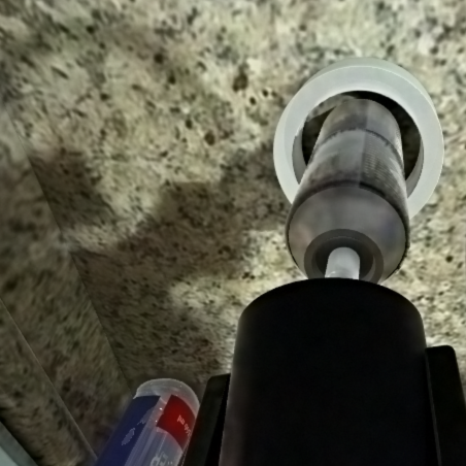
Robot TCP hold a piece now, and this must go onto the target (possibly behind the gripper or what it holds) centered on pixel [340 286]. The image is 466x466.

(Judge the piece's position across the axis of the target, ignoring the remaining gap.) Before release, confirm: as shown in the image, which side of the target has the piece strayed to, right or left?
Left
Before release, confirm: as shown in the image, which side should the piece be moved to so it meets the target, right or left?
Right
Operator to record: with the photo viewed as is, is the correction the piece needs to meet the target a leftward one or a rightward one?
Rightward
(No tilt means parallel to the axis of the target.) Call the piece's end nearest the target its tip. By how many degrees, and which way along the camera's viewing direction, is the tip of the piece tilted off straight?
15° toward the camera
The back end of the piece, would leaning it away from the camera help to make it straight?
No
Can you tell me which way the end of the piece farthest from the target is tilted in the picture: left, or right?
Right
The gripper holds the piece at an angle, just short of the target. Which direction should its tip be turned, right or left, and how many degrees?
Right, 8 degrees
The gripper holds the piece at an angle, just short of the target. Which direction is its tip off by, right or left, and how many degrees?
Left, 8 degrees
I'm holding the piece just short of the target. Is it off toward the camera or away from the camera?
It's off toward the camera.
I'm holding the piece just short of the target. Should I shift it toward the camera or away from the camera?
I should shift it away from the camera.
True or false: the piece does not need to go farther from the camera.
False
